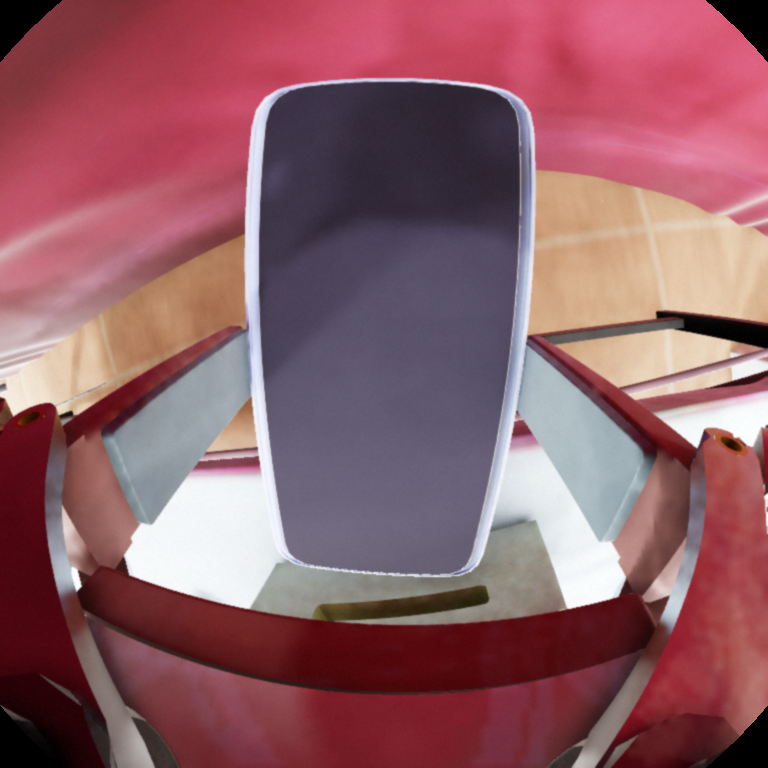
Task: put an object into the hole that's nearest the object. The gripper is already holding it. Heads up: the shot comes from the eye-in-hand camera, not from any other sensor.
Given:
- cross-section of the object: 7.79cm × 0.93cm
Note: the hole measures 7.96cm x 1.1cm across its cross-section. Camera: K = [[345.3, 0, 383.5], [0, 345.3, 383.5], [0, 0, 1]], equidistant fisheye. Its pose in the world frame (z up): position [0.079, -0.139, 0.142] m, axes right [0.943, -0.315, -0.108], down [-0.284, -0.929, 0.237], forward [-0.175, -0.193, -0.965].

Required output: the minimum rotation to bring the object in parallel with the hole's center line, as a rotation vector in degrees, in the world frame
[-4, 0, 21]
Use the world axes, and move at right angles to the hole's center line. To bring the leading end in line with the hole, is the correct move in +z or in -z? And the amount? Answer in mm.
+z, 0.2 mm
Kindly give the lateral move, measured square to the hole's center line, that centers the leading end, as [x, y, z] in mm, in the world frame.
[-0.6, 0.0, 0.2]
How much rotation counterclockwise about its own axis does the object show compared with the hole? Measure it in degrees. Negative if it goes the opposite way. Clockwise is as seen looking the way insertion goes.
4
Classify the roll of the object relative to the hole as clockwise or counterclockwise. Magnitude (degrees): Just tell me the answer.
counterclockwise, 4 degrees
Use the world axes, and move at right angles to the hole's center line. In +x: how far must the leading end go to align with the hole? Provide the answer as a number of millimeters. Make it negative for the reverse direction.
-0.6
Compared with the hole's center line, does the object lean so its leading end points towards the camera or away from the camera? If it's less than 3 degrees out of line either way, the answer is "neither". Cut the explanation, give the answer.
away
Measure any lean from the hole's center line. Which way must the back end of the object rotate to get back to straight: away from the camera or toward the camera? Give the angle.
Away from the camera, 13°
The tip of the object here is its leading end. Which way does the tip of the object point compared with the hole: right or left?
Left
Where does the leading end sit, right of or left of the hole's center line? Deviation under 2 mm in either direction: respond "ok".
ok
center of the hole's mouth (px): (395, 607)
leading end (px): (377, 568)
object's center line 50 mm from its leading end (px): (380, 460)
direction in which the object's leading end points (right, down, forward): [-0.03, 0.95, 0.31]
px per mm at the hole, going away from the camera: 1.6
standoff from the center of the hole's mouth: 25.4 mm
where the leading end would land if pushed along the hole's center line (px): (396, 607)
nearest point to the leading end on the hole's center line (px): (375, 568)
